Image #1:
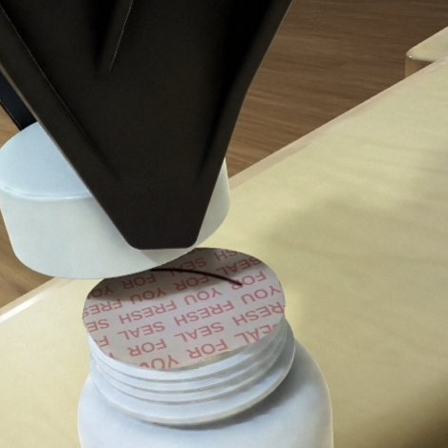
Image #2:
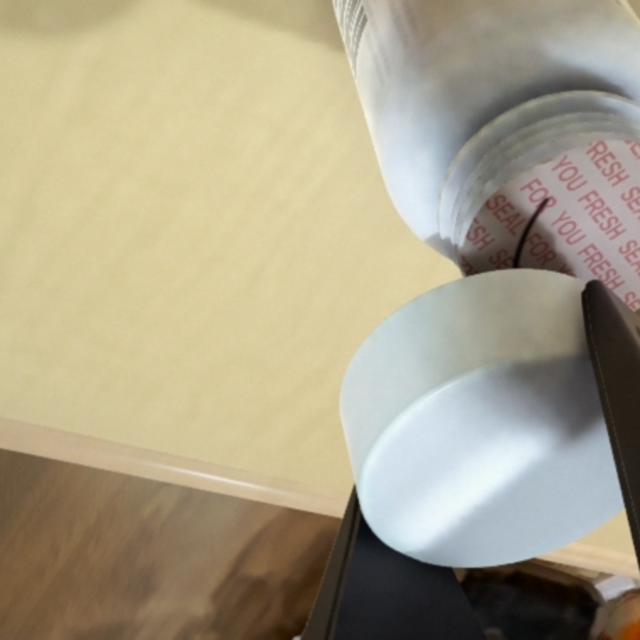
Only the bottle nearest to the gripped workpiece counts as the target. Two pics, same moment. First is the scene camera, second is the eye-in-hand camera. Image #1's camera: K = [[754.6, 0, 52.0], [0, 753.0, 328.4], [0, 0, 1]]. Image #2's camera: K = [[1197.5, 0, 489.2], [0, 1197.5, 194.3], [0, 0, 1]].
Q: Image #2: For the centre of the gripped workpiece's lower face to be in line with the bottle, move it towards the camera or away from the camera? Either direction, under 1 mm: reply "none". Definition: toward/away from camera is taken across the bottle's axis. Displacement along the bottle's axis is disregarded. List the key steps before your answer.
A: Image #2: leading end at [488, 381], bottle at [586, 247]
Image #1: leading end at [118, 217], bottle at [178, 301]
Let g be the gap along the axis, d the offset away from image #2's camera, and s the offset to the right in image #2
s ≈ -20.8 mm
In image #2 it looks 11.7 mm out along the axis: 0.71 g + 0.71 d + 0.06 s = 11.7
In image #1 it looks -8.6 mm across the axis (right is positive): -1.0 d - 0.08 s = -8.6
Solving: g = 8.0 mm, d = 10.3 mm
=> towards
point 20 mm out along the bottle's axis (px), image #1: [160, 205]
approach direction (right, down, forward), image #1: [0.24, 0.78, 0.57]
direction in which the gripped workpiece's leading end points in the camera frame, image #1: [0.25, 0.78, 0.57]
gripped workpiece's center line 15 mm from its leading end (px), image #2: [514, 459]
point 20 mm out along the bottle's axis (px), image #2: [631, 342]
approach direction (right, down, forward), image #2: [-0.24, -0.61, 0.76]
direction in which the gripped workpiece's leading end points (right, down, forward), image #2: [-0.25, -0.61, 0.76]
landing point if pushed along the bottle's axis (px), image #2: [475, 342]
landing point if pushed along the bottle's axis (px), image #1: [126, 251]
